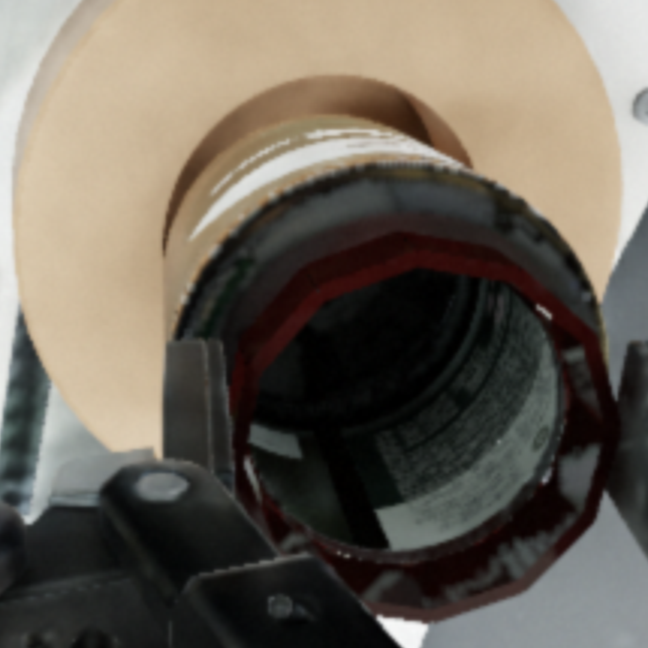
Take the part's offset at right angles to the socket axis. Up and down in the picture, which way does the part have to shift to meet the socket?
Up

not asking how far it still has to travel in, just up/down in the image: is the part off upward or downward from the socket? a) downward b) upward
a

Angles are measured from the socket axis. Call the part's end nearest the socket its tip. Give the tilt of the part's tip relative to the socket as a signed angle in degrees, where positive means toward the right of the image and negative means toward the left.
+6°

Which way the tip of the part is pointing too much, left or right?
It points too much to the right.

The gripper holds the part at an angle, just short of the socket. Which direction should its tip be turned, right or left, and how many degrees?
Left, 6 degrees

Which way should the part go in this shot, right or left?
It should go right.

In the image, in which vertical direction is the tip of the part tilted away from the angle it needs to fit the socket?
Down
